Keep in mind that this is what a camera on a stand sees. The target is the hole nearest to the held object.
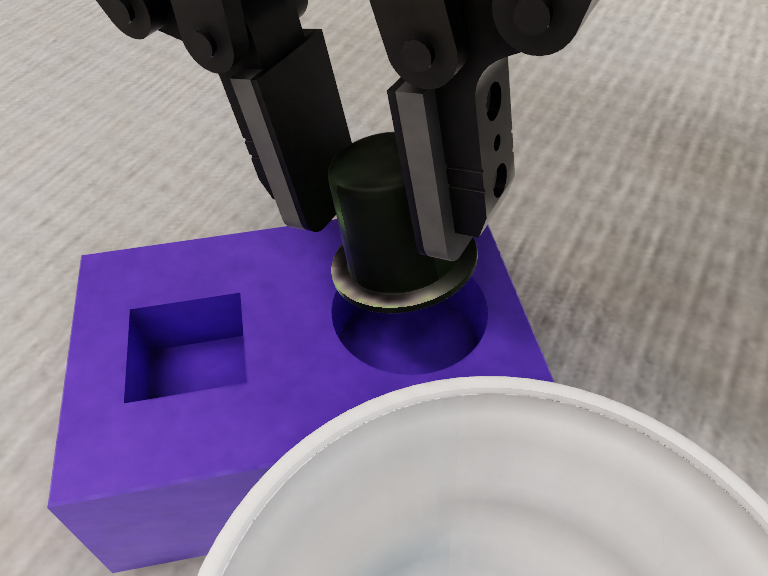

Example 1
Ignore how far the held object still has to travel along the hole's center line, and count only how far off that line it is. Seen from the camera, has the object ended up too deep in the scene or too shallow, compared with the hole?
Too deep
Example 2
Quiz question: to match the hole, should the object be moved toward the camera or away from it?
Toward it
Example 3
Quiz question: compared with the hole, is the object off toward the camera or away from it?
Away from it
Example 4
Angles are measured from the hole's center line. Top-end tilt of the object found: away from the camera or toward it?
The top end is tilted 7° away from the camera.
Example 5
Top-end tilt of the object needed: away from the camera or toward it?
The top end needs tilting 7° toward the camera.
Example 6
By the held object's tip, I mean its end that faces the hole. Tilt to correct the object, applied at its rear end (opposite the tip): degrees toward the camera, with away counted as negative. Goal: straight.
7°
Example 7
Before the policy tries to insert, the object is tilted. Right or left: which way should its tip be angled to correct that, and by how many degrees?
Left, 10 degrees
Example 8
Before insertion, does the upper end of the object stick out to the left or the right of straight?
left
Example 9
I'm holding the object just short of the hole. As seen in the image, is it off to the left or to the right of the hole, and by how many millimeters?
To the left, 1.5 mm
